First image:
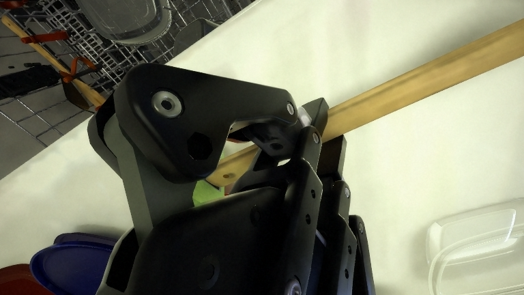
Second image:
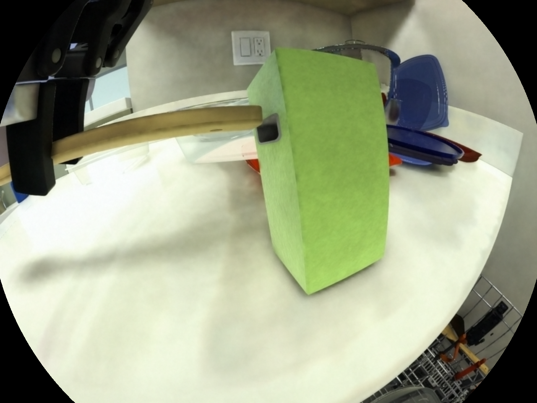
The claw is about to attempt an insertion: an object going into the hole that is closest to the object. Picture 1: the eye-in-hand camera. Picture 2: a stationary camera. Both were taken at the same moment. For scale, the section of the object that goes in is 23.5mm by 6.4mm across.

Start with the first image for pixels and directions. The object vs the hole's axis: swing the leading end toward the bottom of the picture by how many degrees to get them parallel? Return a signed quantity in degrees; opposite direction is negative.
2

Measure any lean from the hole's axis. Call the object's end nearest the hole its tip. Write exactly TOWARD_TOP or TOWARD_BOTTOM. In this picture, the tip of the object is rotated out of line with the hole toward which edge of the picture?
TOWARD_TOP

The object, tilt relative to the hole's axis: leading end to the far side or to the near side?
Far side

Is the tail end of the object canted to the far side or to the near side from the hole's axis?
Near side

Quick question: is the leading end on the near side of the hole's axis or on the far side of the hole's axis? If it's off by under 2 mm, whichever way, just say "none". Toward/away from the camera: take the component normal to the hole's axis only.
Near side

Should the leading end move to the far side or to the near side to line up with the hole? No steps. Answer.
Far side
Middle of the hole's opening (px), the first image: (209, 179)
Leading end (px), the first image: (210, 179)
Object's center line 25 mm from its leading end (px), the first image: (236, 167)
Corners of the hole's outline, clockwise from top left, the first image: (198, 167), (219, 182), (219, 190), (198, 175)
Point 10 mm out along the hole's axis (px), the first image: (219, 174)
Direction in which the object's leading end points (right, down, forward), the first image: [-0.84, 0.40, 0.36]
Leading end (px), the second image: (256, 119)
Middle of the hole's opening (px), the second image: (266, 131)
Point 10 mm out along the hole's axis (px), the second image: (241, 134)
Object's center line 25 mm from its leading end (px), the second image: (187, 123)
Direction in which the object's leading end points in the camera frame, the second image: [0.93, -0.15, 0.34]
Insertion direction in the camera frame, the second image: [0.94, -0.23, 0.26]
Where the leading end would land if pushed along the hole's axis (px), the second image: (267, 118)
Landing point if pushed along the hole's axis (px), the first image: (205, 181)

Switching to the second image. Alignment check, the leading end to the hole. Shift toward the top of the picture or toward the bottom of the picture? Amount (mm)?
5 mm down

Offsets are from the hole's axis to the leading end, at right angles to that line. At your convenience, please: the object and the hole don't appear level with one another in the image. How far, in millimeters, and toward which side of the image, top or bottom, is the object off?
Toward the top, 5 mm
